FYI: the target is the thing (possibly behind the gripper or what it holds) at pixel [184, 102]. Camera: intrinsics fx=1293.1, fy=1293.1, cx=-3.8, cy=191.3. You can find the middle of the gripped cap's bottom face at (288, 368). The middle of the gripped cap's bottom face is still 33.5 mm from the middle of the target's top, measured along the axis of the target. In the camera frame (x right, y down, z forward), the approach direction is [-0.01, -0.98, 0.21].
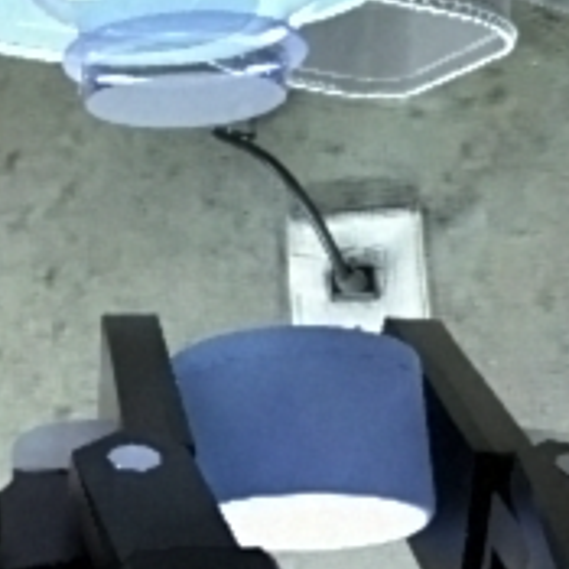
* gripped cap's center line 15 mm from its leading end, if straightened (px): (296, 497)
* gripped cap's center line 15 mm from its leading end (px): (298, 493)
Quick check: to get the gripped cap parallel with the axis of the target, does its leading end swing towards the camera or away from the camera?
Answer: towards
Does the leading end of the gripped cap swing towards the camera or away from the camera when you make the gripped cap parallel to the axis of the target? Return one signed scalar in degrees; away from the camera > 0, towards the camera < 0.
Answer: -15
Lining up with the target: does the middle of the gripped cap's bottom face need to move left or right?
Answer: left
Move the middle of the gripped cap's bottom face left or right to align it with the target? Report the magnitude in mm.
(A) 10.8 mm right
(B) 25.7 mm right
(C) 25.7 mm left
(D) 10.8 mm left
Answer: D
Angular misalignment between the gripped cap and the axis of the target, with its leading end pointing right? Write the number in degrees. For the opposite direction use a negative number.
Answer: -1
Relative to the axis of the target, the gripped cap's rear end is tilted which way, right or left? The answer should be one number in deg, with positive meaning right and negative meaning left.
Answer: +1
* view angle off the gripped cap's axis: 71 degrees
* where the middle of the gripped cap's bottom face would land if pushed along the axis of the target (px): (272, 100)
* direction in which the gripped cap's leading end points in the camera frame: [0.02, -0.89, 0.45]
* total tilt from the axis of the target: 15 degrees
